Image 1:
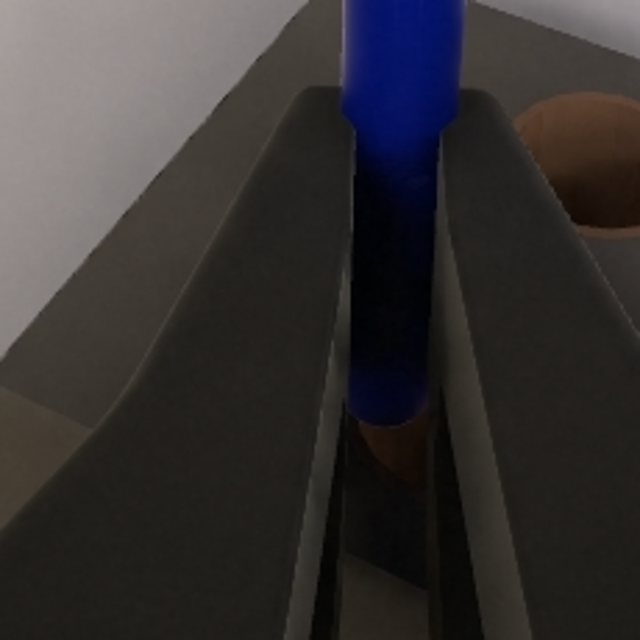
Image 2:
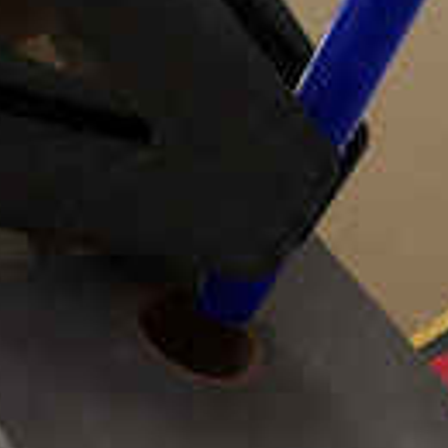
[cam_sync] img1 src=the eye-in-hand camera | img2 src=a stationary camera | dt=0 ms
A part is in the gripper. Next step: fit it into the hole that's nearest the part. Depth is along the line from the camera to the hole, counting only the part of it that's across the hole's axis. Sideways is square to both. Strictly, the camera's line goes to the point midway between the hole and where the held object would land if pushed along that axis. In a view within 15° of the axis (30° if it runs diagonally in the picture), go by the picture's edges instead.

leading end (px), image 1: [384, 394]
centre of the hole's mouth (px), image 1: [459, 406]
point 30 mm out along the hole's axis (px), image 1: [488, 10]
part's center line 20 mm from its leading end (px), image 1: [396, 158]
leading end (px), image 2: [220, 311]
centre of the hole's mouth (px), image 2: [196, 332]
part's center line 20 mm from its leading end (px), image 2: [307, 145]
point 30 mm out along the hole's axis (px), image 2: [352, 82]
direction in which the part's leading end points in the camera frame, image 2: [-0.23, 0.76, 0.61]
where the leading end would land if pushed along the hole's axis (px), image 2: [217, 315]
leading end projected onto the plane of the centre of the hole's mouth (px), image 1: [384, 401]
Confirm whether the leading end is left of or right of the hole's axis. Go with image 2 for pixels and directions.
right
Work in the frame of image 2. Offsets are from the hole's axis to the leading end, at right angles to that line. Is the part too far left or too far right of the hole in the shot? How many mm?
Right, 0.9 mm
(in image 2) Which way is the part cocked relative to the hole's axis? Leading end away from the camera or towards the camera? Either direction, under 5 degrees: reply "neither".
neither
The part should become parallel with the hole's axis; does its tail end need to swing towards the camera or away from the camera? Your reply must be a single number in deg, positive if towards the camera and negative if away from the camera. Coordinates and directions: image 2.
1
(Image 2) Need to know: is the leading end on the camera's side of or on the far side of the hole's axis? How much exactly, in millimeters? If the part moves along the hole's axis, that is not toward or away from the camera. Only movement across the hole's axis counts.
4.4 mm to the far side
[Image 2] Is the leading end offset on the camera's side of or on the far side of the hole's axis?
far side
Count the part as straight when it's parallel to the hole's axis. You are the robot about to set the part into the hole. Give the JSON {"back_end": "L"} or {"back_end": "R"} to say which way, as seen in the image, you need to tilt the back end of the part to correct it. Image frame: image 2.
{"back_end": "R"}
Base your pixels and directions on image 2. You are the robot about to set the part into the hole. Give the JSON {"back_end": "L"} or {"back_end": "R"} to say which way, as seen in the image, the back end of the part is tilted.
{"back_end": "L"}
